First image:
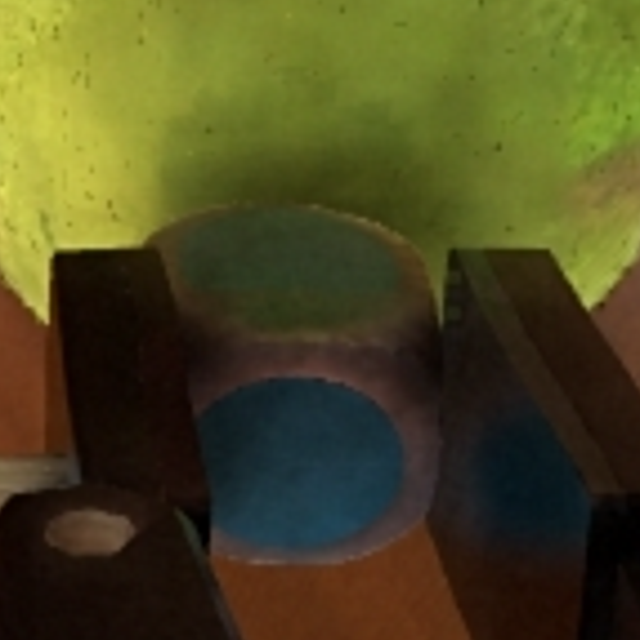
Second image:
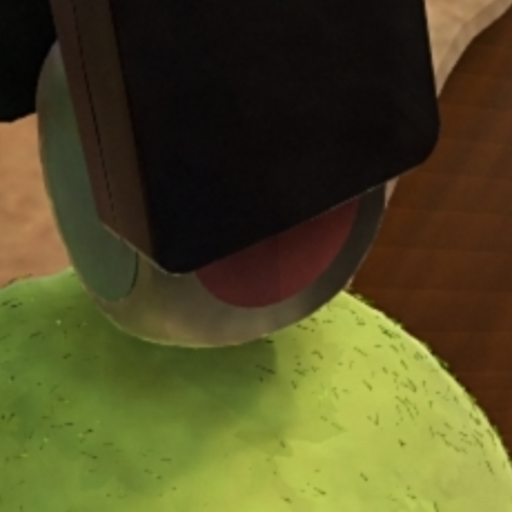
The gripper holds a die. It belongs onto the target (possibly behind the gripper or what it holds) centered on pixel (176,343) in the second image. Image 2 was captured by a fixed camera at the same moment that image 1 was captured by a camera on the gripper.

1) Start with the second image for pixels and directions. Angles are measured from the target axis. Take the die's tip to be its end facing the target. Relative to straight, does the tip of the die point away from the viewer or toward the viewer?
toward
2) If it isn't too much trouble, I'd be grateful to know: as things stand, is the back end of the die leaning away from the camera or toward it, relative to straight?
Away
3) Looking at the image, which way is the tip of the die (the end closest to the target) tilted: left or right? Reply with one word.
right
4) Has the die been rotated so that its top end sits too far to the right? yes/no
no
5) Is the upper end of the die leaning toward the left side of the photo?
Yes
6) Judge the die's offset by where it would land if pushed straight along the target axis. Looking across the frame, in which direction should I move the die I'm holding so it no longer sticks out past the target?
To the left.
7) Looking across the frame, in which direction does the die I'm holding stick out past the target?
To the right.
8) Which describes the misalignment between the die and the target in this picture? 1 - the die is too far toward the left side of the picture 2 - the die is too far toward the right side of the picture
2
